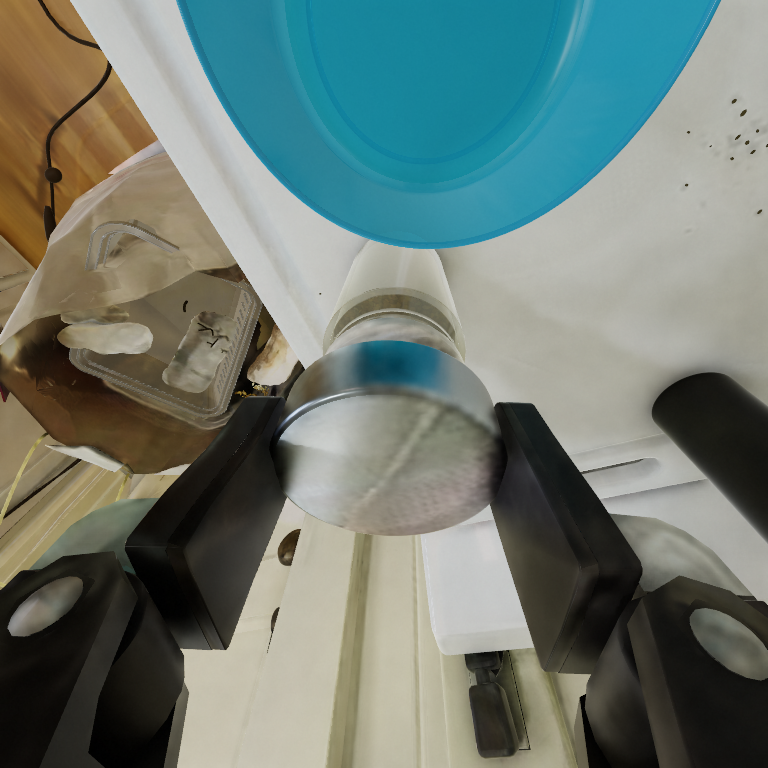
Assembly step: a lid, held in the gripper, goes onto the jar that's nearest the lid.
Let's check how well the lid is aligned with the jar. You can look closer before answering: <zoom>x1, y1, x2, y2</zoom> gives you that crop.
<zoom>200, 210, 560, 570</zoom>
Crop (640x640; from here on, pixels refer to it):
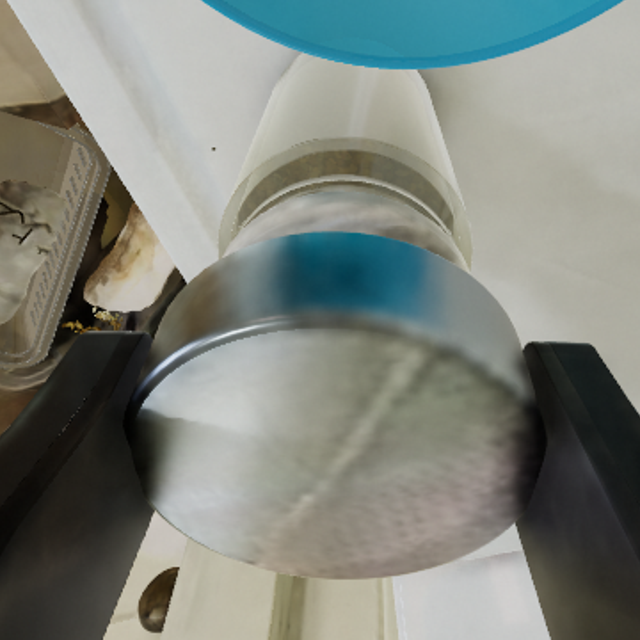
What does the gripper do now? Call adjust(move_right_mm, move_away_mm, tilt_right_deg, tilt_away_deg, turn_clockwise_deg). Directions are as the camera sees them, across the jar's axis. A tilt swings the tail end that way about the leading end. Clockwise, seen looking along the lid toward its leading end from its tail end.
adjust(0.4, 1.8, 0, -4, 0)
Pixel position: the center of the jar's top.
(341, 331)
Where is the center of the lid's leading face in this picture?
(336, 382)
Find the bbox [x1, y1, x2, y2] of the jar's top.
[206, 209, 479, 426]
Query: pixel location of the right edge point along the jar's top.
(478, 338)
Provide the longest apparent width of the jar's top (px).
273
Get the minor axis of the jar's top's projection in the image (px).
217
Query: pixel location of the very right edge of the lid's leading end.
(518, 391)
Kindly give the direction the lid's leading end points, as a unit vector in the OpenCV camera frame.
[0.05, -0.63, 0.77]
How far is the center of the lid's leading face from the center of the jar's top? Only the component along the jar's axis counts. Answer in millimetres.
12.7 mm
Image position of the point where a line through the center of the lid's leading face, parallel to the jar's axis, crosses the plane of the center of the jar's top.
(339, 321)
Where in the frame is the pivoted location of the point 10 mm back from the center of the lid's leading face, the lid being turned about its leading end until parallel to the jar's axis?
(333, 444)
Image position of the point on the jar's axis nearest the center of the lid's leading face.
(338, 393)
